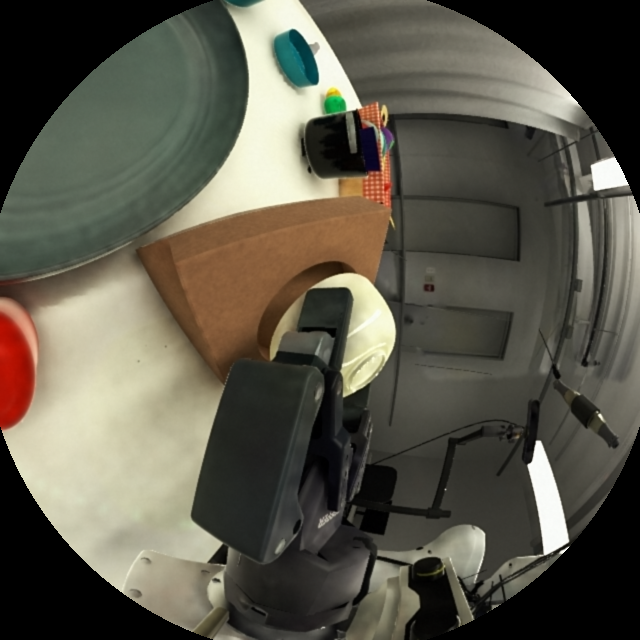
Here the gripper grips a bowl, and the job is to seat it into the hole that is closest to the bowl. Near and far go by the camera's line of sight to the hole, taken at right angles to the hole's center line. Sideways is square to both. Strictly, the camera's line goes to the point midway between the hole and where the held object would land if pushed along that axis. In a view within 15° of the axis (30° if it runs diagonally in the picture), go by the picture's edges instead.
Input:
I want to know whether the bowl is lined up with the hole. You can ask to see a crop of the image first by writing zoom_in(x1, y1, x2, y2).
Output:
zoom_in(180, 170, 400, 390)
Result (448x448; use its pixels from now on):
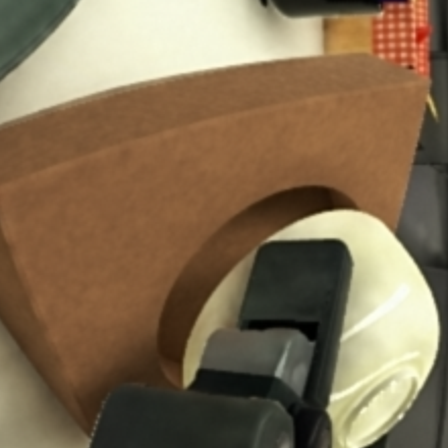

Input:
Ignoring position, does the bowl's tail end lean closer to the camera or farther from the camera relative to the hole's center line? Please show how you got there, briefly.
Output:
Leading end at (301, 329)
30 mm back along its center line: (365, 394)
If it were straight, that would be at (366, 396)
The difference has a component of 2.0 px closer to the camera
At about 1.08 px/mm, that's 2.0 / 1.08 = 1.9 mm
Its tail end leans asin(1.9 / 30) = 4° that way, so its leading end points farther from the camera
Answer: Closer

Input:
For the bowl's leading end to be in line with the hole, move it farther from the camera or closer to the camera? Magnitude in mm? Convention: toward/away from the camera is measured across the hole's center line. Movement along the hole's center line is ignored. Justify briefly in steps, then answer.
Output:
Leading end at (301, 329), hole at (273, 302)
Gap along the axis ≈ 14.7 mm
Pushed straight in, it lands at (273, 301)
Its miss has a component of 0.6 px closer to the camera
Scale that way ≈ 1.71 px/mm
Offset = 0.6 / 1.71 = 0.4 mm
Answer: 0.4 mm farther
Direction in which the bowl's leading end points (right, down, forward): [-0.57, -0.57, 0.59]
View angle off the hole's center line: 56°
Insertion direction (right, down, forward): [-0.59, -0.60, 0.53]
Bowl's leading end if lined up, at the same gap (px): (300, 330)
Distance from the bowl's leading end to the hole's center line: 0.5 mm
